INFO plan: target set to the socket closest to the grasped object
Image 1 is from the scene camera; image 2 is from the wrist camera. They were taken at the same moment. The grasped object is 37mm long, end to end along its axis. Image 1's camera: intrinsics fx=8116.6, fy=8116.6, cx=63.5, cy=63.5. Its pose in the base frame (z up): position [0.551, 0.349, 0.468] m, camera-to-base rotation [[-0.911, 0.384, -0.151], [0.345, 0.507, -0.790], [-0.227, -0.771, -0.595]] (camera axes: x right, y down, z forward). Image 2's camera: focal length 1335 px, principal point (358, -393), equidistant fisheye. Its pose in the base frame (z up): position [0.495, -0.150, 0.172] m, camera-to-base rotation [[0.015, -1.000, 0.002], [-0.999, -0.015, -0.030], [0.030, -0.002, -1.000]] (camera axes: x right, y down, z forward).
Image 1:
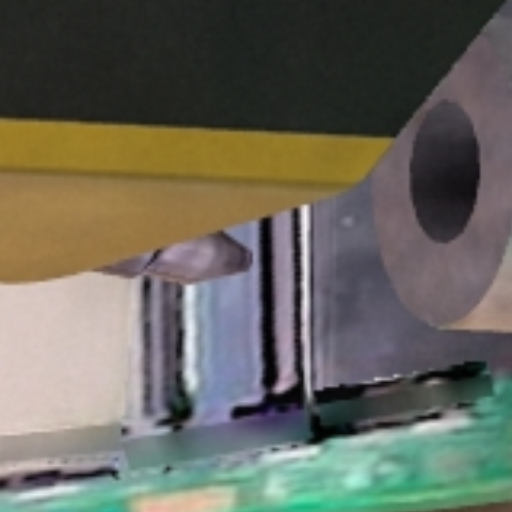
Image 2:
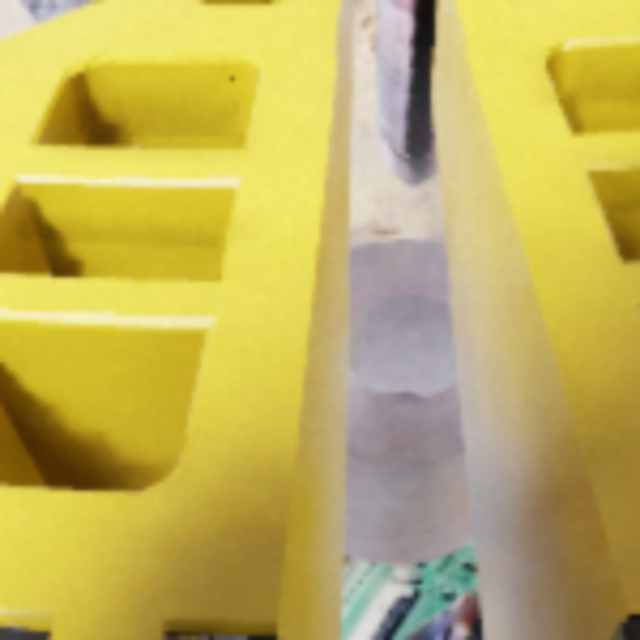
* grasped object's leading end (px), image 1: (245, 260)
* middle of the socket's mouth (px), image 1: (444, 171)
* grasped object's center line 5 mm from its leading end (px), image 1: (195, 250)
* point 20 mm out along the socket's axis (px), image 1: (226, 161)
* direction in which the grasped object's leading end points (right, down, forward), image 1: [0.83, 0.17, 0.53]
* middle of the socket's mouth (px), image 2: (408, 345)
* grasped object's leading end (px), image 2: (414, 178)
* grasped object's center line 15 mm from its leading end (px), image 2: (417, 99)
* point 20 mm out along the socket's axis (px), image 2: (420, 234)
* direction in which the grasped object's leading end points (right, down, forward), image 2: [0.01, 0.77, 0.64]
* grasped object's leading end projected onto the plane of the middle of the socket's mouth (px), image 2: (406, 265)
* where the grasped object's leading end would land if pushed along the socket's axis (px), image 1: (412, 267)
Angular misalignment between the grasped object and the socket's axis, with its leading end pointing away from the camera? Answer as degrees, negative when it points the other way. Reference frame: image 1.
6.8
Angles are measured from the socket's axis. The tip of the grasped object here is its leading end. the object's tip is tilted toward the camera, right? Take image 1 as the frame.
no
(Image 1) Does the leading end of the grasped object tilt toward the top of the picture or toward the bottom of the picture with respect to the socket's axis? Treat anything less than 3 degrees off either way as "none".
down
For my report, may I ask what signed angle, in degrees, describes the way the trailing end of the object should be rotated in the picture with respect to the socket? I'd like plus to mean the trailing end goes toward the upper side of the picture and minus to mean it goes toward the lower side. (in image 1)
-7.3°
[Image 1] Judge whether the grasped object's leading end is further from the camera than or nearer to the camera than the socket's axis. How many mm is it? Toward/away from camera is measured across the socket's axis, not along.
5 mm further
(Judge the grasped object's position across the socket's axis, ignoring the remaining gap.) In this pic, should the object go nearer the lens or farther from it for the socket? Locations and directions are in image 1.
Nearer
